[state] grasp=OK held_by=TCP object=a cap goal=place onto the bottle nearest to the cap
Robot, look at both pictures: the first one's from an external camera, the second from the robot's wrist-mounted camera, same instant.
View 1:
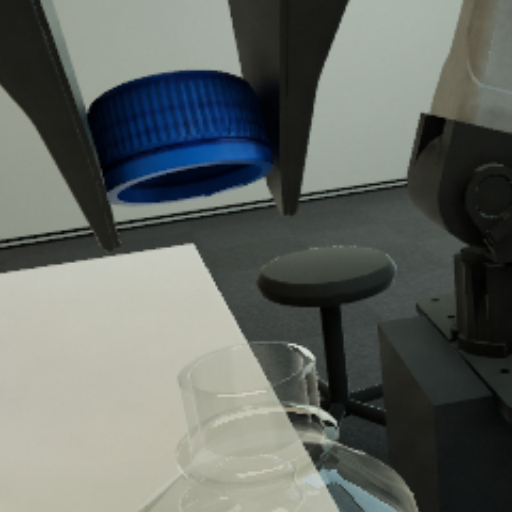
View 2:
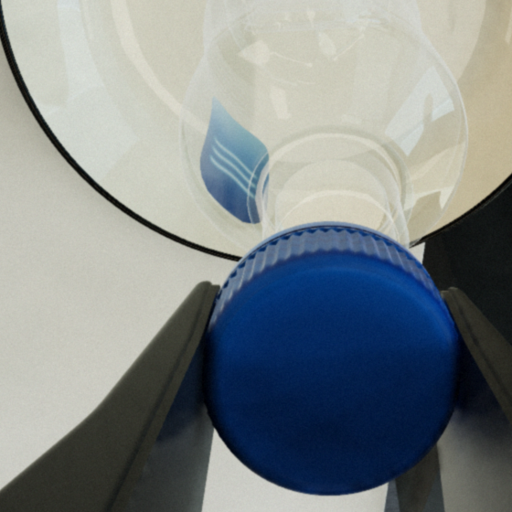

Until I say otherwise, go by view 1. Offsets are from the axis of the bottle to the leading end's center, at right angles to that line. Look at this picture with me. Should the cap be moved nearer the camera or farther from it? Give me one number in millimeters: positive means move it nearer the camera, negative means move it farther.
+9 mm

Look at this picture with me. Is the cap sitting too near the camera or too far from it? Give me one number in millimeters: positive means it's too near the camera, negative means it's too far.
-9 mm

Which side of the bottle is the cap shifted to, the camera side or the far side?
The far side, 9 mm.

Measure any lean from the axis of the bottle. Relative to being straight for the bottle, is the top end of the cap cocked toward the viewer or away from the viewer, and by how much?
Away from the viewer, 20°

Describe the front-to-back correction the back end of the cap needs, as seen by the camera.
Leaning toward the camera

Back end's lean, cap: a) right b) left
b

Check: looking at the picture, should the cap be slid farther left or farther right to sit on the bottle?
Farther right

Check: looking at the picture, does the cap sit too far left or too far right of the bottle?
Too far left

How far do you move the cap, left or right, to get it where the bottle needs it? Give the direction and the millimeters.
5 mm right
